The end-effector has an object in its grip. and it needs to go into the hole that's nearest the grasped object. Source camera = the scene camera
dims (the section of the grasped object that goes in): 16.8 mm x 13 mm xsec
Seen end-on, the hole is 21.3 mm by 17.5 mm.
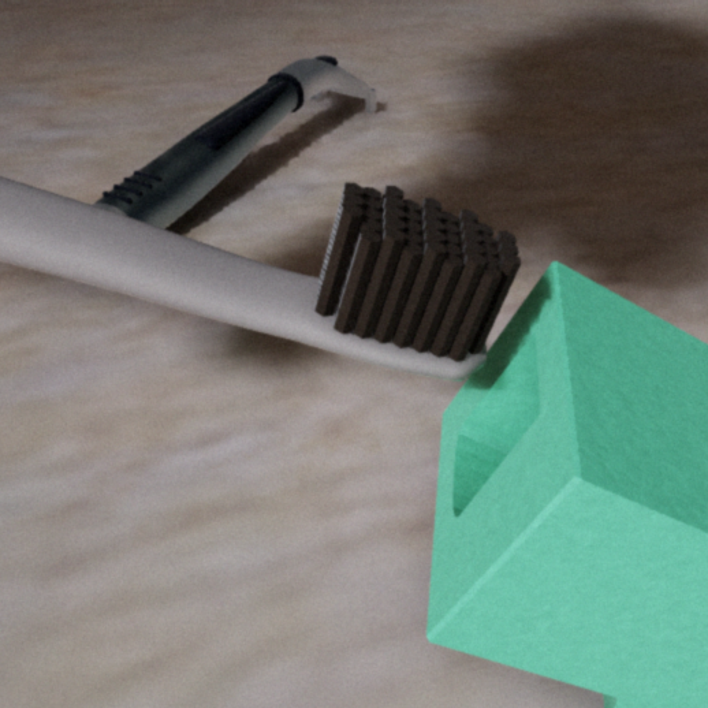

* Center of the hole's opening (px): (493, 426)
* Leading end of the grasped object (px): (502, 310)
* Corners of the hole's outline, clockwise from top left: (535, 328), (540, 417), (451, 525), (456, 433)
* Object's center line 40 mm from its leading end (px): (132, 207)
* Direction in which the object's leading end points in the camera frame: [0.91, 0.20, 0.37]
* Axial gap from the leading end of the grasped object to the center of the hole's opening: 6.6 mm
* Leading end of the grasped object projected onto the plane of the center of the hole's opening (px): (549, 334)
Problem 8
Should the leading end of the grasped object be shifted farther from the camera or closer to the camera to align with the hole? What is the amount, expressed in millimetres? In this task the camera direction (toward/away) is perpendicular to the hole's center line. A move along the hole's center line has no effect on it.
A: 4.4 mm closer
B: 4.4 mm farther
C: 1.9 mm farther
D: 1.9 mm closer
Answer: B
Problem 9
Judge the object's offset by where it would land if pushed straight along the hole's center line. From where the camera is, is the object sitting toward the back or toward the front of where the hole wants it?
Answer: front
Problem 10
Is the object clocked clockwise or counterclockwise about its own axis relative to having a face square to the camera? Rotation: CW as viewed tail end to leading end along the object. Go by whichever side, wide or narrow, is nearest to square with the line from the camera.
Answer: Clockwise
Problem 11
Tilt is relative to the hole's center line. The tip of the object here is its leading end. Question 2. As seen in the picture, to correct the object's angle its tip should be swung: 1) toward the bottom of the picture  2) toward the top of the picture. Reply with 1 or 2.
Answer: 1
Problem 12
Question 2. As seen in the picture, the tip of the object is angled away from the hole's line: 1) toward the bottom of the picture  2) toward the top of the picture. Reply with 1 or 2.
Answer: 2
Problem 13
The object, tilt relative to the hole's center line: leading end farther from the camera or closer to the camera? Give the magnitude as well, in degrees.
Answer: Closer, 1 degree
